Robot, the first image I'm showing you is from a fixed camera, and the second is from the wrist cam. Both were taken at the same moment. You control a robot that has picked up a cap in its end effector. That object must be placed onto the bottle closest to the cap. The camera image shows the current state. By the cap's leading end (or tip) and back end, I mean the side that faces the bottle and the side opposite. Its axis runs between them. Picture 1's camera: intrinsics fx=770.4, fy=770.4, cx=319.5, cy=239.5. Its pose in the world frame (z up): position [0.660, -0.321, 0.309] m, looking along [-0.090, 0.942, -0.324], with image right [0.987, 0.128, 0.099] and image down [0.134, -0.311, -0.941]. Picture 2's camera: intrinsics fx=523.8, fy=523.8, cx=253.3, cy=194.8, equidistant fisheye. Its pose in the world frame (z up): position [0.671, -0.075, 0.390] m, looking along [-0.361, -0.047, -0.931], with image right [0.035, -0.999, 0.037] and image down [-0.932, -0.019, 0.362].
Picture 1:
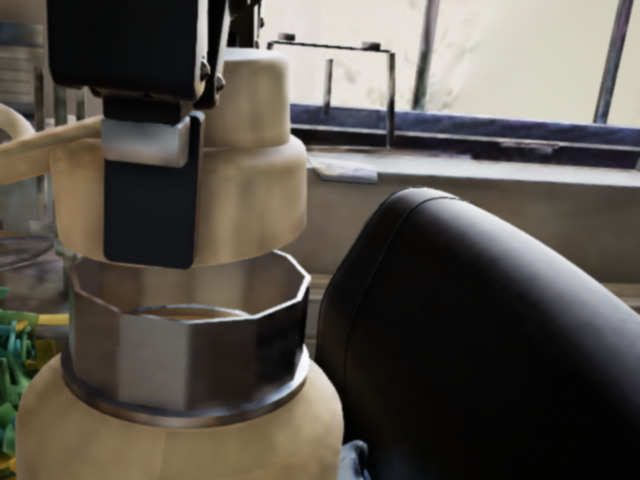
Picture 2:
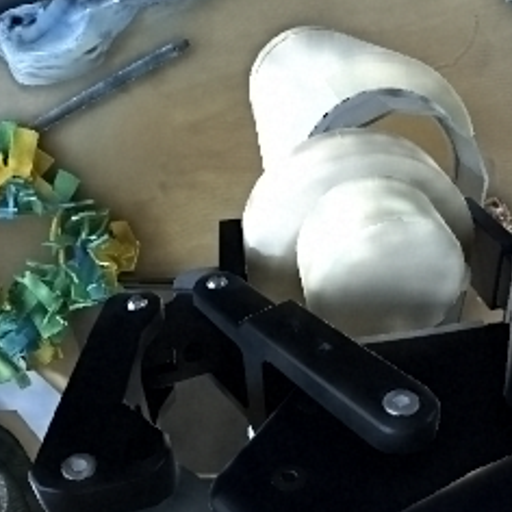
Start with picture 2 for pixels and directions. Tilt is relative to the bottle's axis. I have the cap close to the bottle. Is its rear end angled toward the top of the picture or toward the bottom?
Bottom
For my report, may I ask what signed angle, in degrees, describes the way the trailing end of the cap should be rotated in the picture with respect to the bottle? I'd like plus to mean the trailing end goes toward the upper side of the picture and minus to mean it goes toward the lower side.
+5°
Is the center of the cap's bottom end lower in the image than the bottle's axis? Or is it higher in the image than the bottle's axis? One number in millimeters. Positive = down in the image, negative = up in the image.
7.5
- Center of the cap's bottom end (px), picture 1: [185, 225]
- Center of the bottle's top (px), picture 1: [192, 271]
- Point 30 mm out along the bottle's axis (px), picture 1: [197, 162]
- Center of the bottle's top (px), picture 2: [404, 199]
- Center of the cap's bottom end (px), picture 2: [349, 228]
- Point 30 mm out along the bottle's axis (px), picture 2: [435, 237]
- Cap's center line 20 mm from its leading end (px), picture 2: [362, 261]
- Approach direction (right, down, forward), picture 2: [-0.04, -0.36, 0.93]
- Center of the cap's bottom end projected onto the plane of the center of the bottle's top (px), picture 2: [345, 221]
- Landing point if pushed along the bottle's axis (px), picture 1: [184, 243]
